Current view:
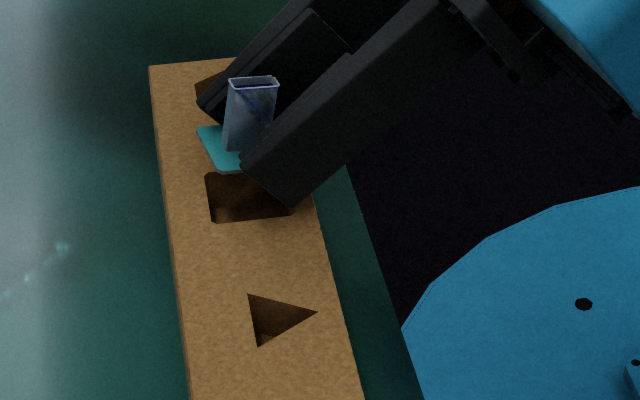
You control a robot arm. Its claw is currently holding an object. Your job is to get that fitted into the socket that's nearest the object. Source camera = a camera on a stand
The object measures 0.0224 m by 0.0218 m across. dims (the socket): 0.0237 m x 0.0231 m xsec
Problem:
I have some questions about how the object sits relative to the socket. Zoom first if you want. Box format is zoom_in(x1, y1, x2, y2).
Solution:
zoom_in(140, 50, 400, 310)
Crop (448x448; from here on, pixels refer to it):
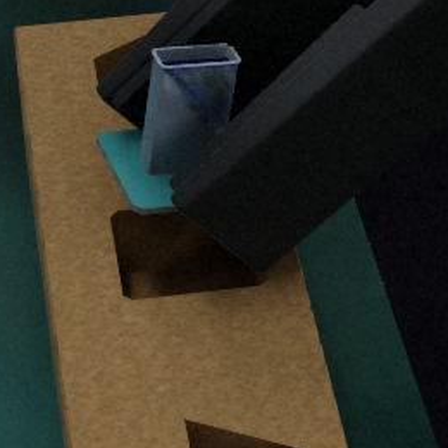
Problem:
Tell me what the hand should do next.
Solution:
Tilt the object's back end 9° left and 4° closer to the camera, pivoting on its leading end. Turn it 11° clockwise, as seen from its back end. Move the object 0.9 mm right and 3.1 mm closer to the camera. Then slide it straight in.
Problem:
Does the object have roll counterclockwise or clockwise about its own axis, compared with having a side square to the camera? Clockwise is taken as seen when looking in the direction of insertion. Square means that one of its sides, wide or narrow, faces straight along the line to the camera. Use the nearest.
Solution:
counterclockwise
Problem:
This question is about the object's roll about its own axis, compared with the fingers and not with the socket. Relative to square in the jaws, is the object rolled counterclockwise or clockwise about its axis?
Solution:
clockwise
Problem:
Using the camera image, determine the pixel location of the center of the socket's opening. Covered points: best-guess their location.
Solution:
(188, 247)
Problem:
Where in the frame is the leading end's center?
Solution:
(178, 177)
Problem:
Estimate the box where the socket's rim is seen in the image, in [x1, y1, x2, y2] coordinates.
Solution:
[108, 196, 270, 301]
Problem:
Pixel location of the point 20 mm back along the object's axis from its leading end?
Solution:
(194, 72)
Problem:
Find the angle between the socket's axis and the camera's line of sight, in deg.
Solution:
50°
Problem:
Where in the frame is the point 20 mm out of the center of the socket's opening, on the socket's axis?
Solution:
(183, 150)
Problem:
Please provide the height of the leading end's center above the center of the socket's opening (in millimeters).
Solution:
12.3 mm
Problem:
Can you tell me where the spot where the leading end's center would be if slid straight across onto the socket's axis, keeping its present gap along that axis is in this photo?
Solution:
(185, 188)
